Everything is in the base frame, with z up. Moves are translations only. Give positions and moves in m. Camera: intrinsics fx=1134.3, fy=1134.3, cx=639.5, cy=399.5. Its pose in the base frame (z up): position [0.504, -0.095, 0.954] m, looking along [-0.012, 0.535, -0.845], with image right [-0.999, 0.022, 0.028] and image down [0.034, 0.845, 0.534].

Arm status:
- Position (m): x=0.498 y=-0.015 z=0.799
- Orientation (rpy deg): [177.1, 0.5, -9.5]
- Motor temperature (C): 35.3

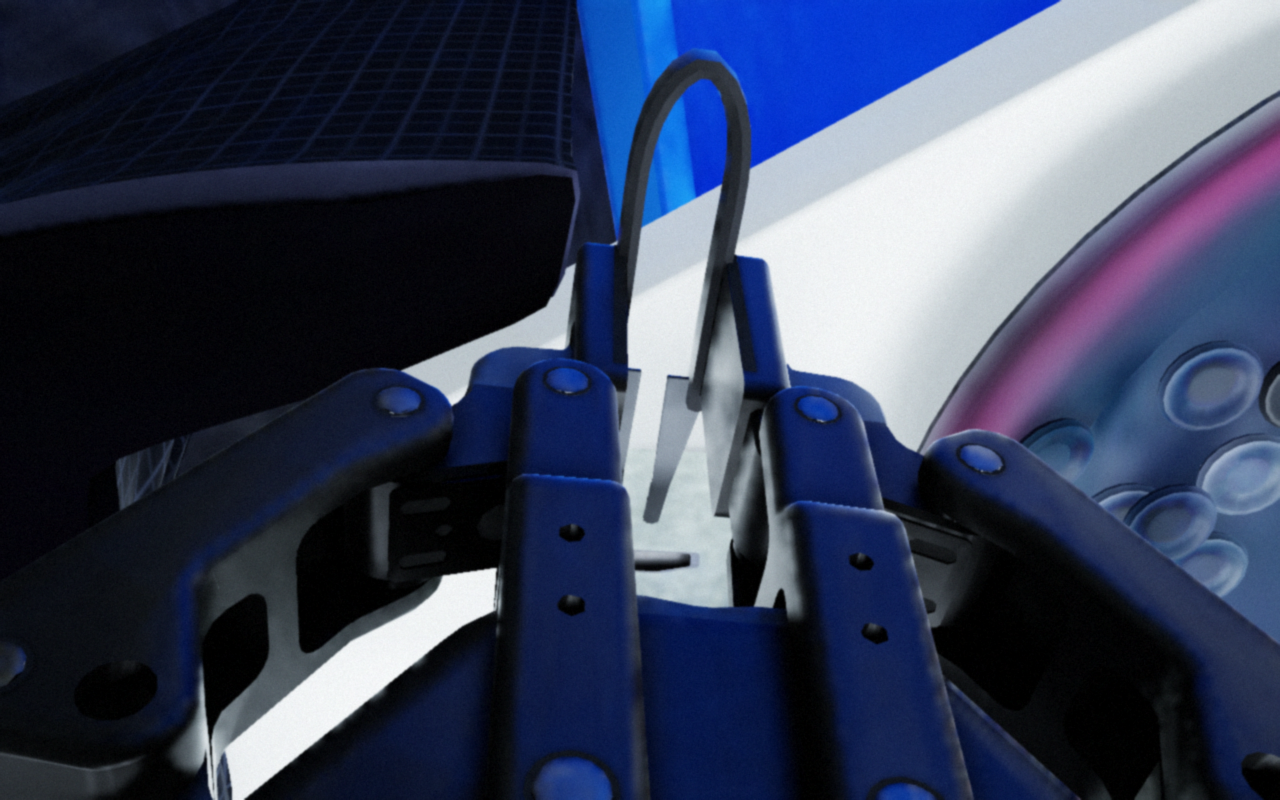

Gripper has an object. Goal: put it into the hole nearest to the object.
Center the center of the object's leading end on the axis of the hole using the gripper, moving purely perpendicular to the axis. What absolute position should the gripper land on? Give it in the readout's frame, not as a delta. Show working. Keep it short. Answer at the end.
Now at x=0.498 y=-0.015 z=0.799
Move by x=-0.002 y=0.000 z=-0.001
x: 0.498 - 0.002 = 0.496
y: -0.015 + 0.000 = -0.015
z: 0.799 - 0.001 = 0.798
Answer: x=0.496 y=-0.015 z=0.798
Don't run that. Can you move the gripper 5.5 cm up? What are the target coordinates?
x=0.498 y=-0.015 z=0.854
